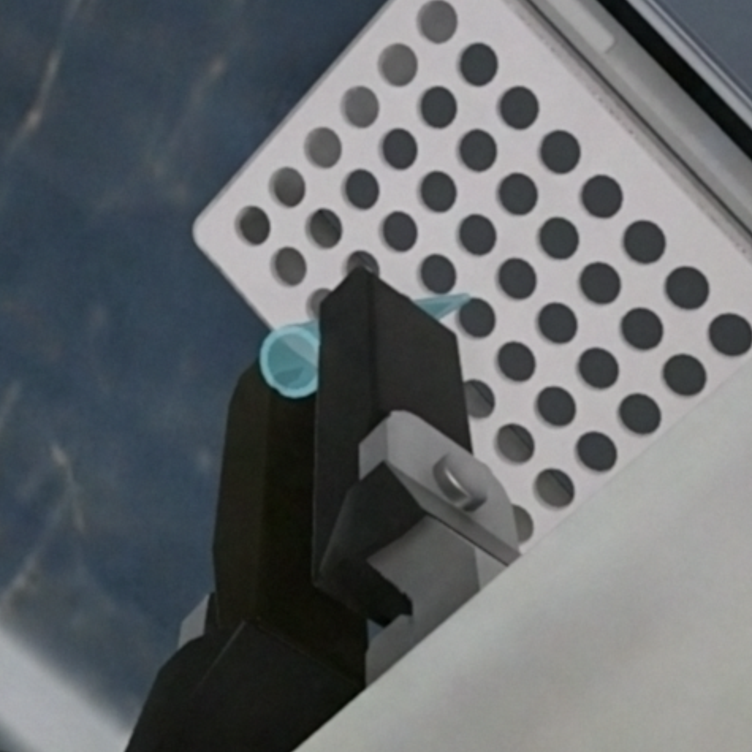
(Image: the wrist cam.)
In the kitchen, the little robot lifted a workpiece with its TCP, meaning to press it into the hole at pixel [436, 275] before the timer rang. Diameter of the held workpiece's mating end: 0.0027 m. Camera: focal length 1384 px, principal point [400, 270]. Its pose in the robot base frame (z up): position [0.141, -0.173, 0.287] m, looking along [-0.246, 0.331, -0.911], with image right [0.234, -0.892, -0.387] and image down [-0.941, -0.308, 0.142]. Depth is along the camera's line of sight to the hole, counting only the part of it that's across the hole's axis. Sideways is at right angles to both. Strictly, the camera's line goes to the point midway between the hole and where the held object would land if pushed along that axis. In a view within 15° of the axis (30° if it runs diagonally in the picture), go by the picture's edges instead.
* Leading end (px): [466, 297]
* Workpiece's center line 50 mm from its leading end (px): [351, 338]
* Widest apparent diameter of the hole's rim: 43 px
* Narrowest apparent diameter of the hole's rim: 39 px
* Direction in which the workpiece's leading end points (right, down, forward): [0.37, -0.10, 0.92]
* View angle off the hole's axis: 23 degrees
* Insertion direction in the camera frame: [0.39, -0.14, 0.91]
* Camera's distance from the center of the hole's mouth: 24.8 cm
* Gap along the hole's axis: 2.5 mm
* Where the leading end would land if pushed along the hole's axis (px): [471, 295]

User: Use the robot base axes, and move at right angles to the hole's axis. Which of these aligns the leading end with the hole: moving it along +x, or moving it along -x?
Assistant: +x

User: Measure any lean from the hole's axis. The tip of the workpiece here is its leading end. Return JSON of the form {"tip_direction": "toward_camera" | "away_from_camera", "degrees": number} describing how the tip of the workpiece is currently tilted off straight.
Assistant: {"tip_direction": "away_from_camera", "degrees": 2}

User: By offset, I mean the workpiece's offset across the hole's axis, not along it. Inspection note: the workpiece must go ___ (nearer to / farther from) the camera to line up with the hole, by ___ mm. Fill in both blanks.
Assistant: Farther from, 4.7 mm

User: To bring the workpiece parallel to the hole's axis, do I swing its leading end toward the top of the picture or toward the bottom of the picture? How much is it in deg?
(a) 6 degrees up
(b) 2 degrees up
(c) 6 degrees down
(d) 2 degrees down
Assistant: b

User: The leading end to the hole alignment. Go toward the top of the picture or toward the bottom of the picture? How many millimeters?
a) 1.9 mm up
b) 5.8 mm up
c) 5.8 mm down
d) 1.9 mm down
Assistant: b

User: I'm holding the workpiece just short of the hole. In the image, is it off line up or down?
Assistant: down

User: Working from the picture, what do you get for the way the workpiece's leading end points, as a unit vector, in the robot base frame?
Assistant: [-0.05, 0.00, -1.00]

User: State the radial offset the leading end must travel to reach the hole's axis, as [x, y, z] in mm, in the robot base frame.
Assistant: [1.4, 7.3, 0.0]

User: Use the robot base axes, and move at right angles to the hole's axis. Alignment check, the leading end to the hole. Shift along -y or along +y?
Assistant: +y

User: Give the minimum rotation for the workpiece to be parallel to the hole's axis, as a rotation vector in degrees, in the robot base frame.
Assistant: [0, -3, 0]
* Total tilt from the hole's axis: 3 degrees
